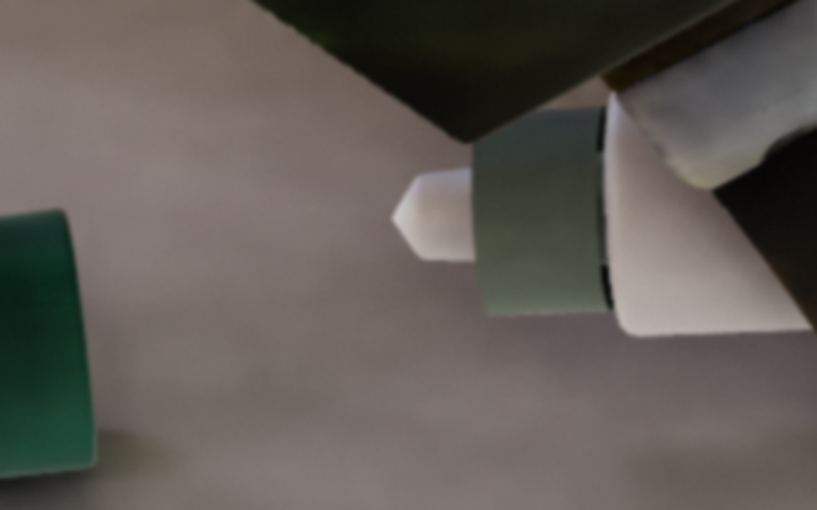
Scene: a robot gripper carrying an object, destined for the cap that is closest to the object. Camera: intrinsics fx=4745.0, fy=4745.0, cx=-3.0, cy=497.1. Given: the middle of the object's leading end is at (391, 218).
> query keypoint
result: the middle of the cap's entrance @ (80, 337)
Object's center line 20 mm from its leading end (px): (675, 206)
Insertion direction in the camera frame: [-0.99, 0.12, -0.01]
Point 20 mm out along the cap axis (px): (360, 303)
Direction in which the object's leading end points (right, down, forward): [-0.97, 0.03, 0.24]
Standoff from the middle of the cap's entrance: 22.9 mm
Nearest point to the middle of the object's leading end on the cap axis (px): (400, 298)
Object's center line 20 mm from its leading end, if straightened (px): (671, 184)
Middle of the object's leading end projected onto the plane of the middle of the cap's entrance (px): (71, 257)

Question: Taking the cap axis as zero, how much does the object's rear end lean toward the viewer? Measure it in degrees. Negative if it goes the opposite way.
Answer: 14

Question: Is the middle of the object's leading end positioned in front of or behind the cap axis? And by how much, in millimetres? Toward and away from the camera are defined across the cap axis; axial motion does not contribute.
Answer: Unclear from this view: somewhere between 4.0 mm in front and 19.0 mm behind. A closer look or another angle would help.
